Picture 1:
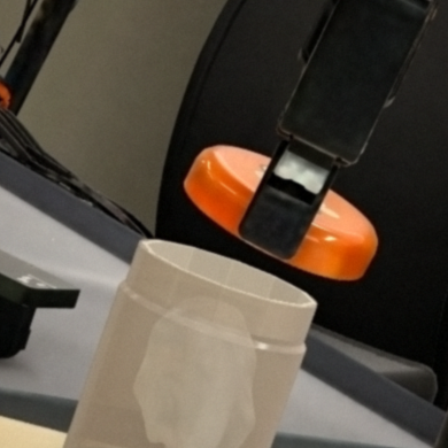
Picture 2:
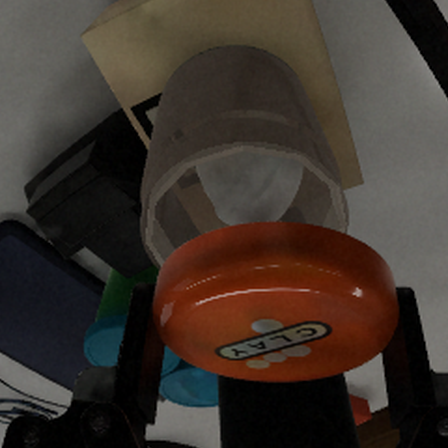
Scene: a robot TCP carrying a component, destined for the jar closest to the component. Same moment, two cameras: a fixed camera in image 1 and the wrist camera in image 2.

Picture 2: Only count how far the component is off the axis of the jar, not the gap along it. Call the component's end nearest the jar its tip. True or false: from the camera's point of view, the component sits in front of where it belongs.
False
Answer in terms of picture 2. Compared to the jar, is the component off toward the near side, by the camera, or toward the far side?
Toward the far side, 10 mm.
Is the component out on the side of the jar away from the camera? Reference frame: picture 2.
Yes
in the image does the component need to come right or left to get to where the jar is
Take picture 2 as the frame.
left
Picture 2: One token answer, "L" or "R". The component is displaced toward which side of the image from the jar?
R
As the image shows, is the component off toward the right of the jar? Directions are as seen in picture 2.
Yes
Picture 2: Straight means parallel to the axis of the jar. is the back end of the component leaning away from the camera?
yes
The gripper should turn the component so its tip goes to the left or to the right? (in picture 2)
So the tip goes to the left.
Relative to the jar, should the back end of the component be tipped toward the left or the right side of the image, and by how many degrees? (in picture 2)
Toward the right side, 8 degrees
